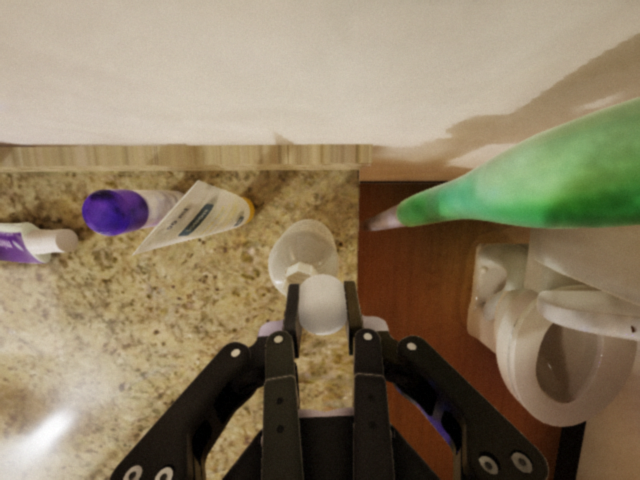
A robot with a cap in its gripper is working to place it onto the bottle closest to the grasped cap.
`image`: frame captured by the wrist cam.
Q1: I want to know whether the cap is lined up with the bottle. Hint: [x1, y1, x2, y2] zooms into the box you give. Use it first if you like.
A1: [240, 230, 380, 370]
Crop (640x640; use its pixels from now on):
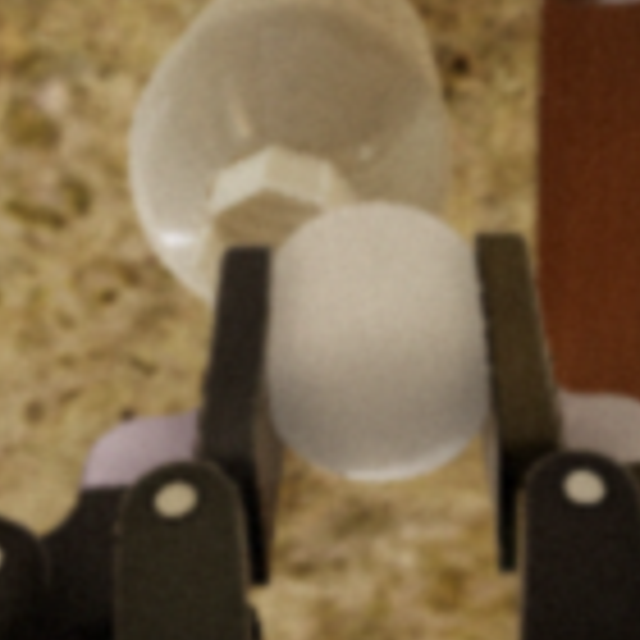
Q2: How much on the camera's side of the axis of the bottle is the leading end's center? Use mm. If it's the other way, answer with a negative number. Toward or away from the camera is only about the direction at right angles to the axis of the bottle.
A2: -1
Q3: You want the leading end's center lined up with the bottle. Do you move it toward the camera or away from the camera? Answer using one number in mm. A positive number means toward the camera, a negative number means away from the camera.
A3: +1
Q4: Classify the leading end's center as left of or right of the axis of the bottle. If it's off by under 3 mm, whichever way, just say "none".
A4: right
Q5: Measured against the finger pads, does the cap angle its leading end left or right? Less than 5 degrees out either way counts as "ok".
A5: ok
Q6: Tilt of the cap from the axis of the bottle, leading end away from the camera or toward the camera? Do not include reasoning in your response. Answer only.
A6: toward
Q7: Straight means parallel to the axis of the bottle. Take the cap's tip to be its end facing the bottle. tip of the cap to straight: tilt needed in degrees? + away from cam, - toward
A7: +17.0°
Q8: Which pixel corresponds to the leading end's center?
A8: (375, 291)
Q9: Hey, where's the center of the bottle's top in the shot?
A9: (272, 260)
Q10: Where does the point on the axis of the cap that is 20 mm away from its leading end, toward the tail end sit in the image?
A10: (378, 396)
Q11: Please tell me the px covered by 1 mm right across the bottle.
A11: 7.3
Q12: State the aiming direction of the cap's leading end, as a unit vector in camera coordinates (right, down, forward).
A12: [-0.01, -0.45, 0.89]
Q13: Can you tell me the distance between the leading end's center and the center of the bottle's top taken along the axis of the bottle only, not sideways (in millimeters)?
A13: 6 mm
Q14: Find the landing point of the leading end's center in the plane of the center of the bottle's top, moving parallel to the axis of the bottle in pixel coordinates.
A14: (375, 274)
